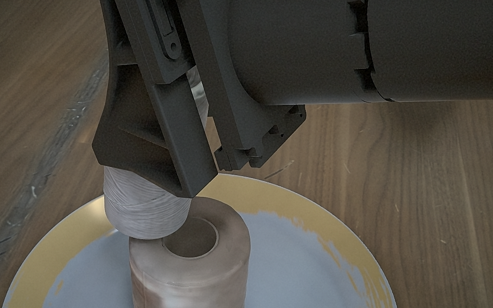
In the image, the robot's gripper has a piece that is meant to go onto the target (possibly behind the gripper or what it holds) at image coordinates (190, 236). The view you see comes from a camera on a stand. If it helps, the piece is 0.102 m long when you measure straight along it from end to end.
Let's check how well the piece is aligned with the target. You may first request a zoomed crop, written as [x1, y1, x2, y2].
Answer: [10, 8, 310, 308]
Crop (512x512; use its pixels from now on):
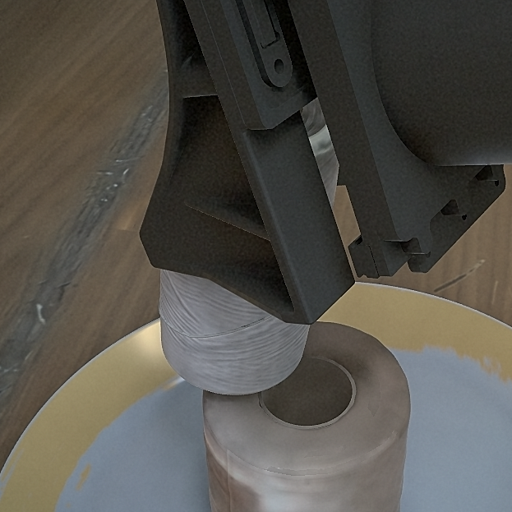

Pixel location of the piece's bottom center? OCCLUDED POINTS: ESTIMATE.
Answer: (232, 345)

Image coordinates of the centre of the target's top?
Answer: (308, 389)

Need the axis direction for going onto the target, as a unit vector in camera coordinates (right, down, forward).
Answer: [-0.06, 0.76, 0.64]

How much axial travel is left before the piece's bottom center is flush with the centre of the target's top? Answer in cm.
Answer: 0.65 cm

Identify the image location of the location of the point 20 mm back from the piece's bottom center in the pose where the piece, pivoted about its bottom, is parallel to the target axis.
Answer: (230, 303)

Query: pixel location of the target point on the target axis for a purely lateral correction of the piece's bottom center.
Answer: (308, 376)

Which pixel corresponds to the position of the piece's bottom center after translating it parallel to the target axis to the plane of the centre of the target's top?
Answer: (233, 358)

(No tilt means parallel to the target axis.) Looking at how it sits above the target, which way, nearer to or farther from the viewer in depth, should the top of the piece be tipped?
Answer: Away from the viewer

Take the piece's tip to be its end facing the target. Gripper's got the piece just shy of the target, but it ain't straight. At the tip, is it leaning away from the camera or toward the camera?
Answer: Away

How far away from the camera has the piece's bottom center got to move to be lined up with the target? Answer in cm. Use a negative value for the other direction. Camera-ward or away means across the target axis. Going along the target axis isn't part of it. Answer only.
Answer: -1.58

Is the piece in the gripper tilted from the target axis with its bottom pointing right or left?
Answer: Left

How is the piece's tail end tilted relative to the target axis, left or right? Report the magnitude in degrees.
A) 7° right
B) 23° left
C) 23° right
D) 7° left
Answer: A
